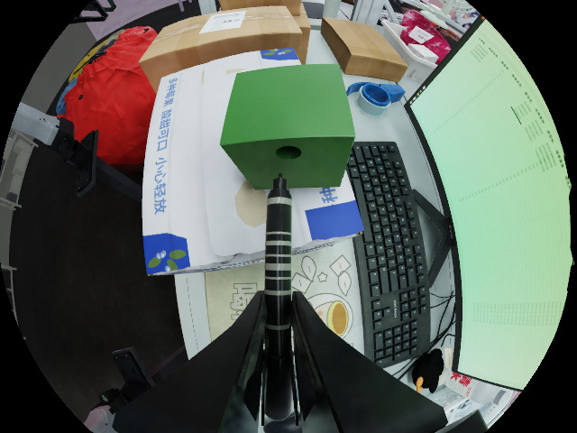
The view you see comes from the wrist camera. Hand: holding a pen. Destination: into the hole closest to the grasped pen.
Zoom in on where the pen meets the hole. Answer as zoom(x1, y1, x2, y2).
zoom(190, 100, 360, 270)
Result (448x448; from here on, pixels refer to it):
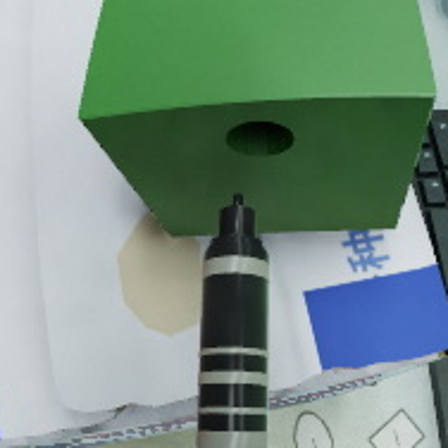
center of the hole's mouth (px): (260, 139)
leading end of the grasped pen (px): (238, 193)
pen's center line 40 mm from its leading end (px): (233, 402)
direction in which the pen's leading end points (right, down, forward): [0.01, -0.97, 0.23]
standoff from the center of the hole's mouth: 9.4 mm
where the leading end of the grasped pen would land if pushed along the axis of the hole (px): (239, 151)

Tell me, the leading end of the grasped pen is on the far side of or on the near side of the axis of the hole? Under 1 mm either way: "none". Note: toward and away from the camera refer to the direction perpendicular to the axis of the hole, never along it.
far side

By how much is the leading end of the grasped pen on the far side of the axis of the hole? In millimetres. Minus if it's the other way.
4.8
